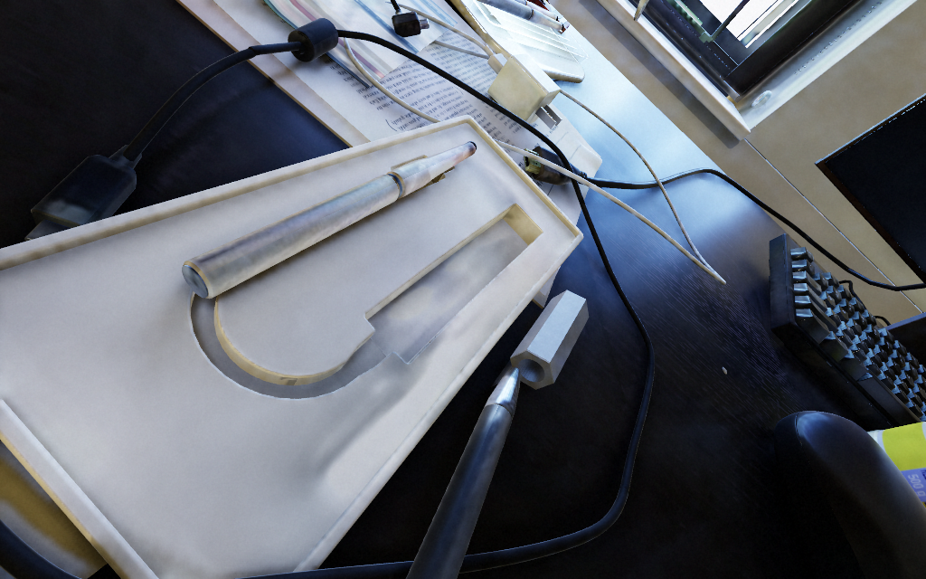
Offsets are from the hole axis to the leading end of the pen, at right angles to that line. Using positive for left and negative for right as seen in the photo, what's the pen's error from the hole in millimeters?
+4 mm
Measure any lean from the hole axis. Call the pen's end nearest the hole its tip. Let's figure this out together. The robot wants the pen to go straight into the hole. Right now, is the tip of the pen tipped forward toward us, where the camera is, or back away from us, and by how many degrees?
Back away from us, 8 degrees.
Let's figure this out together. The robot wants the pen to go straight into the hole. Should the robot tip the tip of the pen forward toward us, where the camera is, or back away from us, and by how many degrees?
Forward toward us, 8 degrees.
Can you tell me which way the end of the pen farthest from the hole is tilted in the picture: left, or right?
Right
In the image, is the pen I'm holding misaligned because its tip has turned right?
No
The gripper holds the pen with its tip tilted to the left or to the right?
The tip is tilted to the left.
